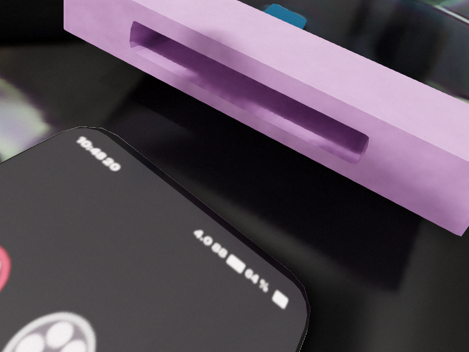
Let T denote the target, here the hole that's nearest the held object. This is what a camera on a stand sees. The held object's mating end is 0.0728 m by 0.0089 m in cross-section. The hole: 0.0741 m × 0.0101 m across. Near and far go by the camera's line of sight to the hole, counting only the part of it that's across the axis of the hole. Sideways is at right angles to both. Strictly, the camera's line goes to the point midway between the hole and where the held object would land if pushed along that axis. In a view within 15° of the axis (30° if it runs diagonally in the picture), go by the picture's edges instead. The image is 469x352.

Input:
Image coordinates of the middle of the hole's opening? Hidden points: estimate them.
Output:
(238, 90)

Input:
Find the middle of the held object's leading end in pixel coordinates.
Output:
(199, 208)

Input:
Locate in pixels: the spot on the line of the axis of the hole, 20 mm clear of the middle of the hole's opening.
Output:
(190, 124)

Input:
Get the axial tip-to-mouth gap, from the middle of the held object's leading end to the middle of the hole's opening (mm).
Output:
18.0

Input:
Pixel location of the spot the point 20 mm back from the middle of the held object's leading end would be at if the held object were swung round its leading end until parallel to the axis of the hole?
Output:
(137, 274)

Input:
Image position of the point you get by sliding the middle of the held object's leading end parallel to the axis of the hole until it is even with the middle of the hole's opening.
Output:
(237, 167)

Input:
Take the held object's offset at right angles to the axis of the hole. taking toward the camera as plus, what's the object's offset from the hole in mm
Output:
-20.0 mm

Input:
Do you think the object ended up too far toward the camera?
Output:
No

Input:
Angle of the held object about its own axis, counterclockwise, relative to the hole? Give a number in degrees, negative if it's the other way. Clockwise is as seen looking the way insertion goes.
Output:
-12

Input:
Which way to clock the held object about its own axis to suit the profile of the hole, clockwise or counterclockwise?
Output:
Counterclockwise

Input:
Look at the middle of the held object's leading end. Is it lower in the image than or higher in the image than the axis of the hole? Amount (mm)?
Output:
16.1 mm lower

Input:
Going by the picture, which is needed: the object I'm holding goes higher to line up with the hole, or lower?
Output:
higher
